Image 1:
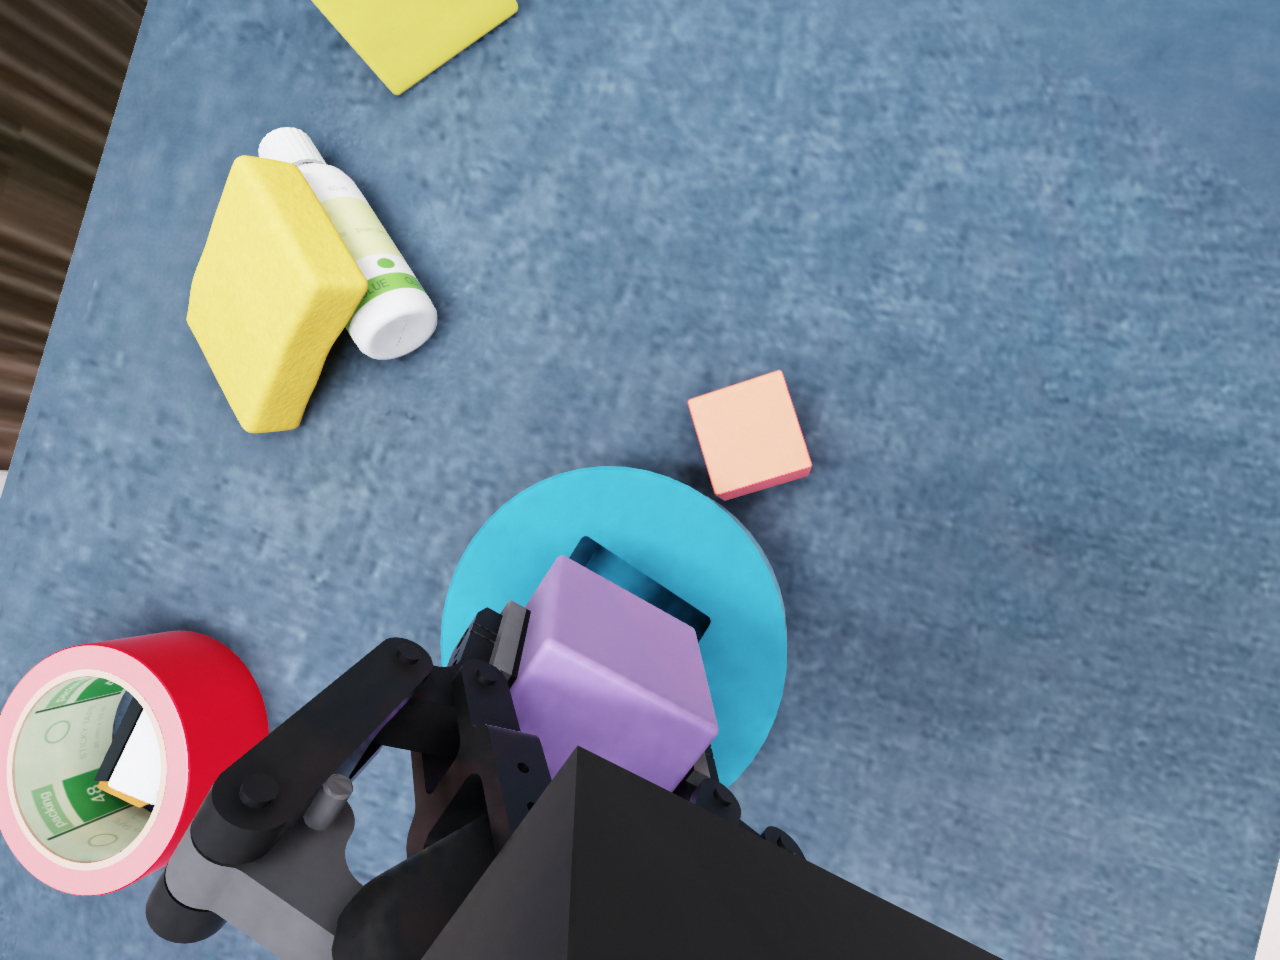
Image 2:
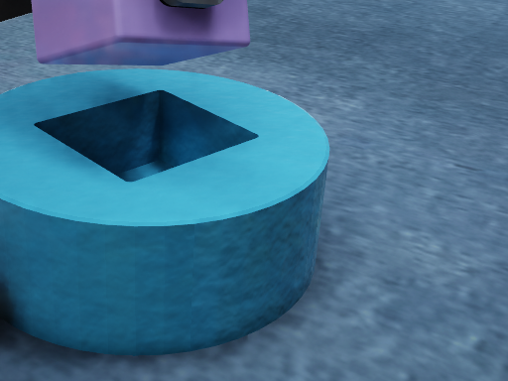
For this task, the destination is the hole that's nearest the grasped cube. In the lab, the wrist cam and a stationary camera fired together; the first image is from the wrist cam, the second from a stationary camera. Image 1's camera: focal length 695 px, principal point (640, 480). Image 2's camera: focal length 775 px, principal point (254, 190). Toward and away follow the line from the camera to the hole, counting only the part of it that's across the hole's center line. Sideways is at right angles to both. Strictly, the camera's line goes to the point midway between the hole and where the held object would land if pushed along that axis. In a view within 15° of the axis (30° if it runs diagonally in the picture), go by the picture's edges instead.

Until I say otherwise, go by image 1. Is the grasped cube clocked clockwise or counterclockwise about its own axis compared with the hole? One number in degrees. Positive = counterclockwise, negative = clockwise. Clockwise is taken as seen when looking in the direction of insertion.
-2.1

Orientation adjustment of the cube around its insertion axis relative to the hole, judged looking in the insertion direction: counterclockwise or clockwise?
counterclockwise

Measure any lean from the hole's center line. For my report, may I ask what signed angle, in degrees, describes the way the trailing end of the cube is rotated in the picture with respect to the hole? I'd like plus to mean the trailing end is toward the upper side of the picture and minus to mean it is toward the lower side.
-26.5°

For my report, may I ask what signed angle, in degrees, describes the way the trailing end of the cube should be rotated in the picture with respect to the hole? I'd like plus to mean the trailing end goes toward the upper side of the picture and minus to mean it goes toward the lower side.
+26.5°

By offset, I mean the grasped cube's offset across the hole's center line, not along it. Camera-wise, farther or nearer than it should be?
Nearer

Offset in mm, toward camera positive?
1.3 mm
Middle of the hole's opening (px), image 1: (604, 643)
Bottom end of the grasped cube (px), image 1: (586, 653)
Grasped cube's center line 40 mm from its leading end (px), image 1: (581, 736)
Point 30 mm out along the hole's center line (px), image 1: (580, 657)
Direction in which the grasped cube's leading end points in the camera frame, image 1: [-0.05, -0.30, 0.95]
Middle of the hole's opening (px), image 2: (147, 130)
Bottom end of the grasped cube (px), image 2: (143, 55)
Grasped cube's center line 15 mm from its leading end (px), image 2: (139, 9)
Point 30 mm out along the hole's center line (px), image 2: (147, 46)
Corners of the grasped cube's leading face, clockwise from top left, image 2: (35, 64), (118, 41), (252, 46), (163, 66)
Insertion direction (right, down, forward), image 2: [-0.07, 0.88, 0.47]
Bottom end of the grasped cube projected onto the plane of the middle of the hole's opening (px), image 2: (143, 130)
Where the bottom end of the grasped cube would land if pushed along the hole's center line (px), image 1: (607, 641)
